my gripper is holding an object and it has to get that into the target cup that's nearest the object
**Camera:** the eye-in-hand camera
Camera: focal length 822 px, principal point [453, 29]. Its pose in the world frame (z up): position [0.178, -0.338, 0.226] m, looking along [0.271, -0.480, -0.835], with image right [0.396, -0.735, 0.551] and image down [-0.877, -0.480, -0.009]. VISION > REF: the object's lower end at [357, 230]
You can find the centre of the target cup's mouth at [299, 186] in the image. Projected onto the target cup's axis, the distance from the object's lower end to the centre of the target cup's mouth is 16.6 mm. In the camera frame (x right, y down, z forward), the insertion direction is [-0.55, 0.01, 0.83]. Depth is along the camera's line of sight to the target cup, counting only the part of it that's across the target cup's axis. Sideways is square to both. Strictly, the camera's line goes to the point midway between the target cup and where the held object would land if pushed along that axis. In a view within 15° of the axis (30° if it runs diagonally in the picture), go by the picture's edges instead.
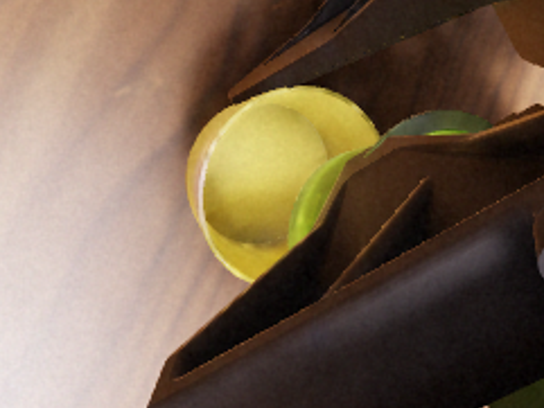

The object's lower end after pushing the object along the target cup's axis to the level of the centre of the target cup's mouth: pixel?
[329, 218]

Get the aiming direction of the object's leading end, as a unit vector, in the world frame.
[-0.15, 0.06, -0.99]

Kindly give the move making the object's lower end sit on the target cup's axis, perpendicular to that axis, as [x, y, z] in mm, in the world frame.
[3.9, 11.5, 0.0]

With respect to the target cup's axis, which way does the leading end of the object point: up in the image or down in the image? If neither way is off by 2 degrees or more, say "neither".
Down

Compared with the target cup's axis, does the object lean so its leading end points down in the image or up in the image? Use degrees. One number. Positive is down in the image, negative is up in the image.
8

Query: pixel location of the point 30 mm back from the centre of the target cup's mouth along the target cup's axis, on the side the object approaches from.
[351, 207]

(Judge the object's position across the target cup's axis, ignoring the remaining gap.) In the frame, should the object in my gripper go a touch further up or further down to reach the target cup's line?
up

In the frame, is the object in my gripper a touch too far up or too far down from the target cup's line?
down

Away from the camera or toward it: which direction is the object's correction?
Toward the camera.

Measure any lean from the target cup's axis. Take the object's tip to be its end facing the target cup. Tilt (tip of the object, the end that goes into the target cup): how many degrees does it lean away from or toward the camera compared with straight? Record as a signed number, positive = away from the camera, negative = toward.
-4°

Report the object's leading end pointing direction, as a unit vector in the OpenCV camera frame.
[-0.65, 0.11, 0.75]

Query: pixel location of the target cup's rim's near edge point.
[213, 151]

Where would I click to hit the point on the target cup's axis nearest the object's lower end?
[326, 197]
